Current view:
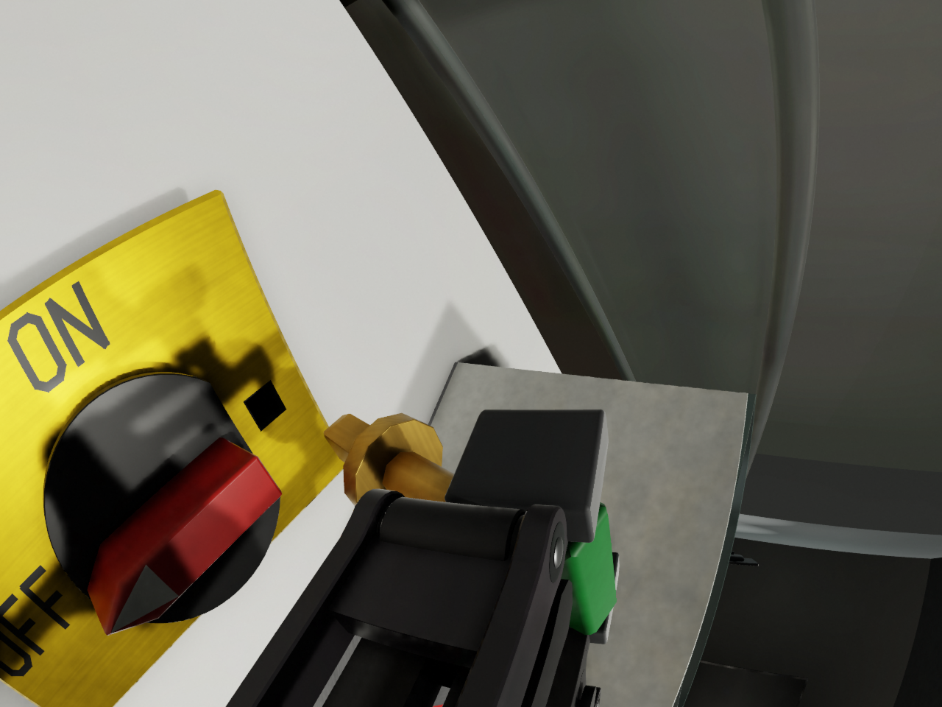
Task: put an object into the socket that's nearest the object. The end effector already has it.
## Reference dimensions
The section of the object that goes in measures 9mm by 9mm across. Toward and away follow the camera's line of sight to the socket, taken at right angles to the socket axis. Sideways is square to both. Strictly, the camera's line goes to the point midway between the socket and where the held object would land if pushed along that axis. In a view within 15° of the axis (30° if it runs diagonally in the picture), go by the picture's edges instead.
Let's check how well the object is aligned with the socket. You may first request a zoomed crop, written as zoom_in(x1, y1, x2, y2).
zoom_in(180, 310, 440, 570)
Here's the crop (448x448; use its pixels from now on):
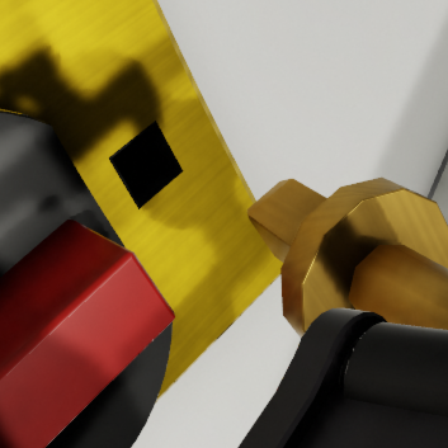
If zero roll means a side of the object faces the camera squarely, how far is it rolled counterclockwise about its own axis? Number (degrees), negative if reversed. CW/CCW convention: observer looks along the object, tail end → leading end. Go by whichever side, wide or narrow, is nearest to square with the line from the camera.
-19
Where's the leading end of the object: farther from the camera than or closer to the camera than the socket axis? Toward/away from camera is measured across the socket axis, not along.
Farther
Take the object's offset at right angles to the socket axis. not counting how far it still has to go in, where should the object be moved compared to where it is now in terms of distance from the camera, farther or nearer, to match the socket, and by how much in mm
nearer, 1.9 mm
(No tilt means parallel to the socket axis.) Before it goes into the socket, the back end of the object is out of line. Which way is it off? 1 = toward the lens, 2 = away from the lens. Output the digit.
1
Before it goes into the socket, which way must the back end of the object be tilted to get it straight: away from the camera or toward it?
The back end must be tilted 5° away from the camera.
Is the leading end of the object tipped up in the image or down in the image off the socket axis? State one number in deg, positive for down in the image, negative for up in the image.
-10
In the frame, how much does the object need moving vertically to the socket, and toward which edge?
0.7 mm, toward the top edge
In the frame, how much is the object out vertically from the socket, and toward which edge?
0.7 mm, toward the bottom edge
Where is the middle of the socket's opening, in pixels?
(146, 164)
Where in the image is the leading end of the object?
(273, 211)
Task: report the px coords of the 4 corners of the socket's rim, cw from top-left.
(112, 158), (154, 124), (179, 170), (139, 205)
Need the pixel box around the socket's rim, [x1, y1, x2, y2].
[112, 124, 179, 205]
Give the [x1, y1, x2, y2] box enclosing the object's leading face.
[241, 175, 304, 246]
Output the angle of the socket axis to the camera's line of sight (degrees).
31
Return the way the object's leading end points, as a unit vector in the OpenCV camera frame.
[-0.72, -0.20, 0.67]
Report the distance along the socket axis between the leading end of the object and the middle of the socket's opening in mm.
36.0 mm
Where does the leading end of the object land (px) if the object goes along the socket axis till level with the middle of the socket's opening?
(153, 171)
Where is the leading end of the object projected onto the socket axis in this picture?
(265, 204)
